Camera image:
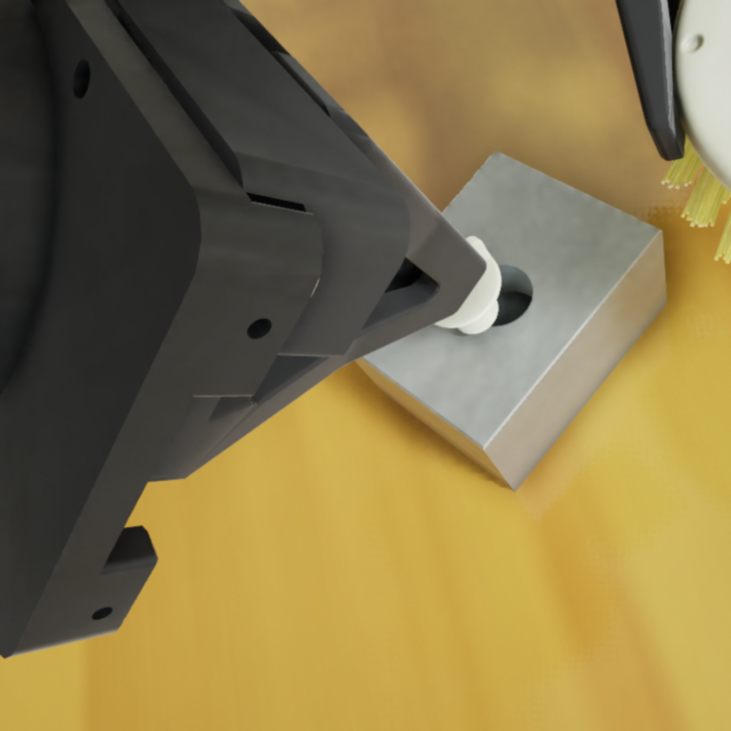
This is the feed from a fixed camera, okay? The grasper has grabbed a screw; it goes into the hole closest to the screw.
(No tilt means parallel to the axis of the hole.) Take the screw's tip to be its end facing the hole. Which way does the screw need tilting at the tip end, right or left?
Left
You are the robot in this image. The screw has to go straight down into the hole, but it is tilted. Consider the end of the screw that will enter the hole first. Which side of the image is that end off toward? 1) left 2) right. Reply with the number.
2
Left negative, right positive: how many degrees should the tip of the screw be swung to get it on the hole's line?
-4°
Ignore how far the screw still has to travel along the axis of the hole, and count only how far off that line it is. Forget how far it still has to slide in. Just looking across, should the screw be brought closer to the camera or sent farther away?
farther away
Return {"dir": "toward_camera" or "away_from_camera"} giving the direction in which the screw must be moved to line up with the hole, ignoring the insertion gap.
{"dir": "away_from_camera"}
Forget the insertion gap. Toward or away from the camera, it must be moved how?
Away from the camera
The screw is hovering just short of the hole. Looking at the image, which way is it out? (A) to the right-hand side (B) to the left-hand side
B
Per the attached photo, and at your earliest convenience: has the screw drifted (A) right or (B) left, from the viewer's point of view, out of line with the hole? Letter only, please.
B
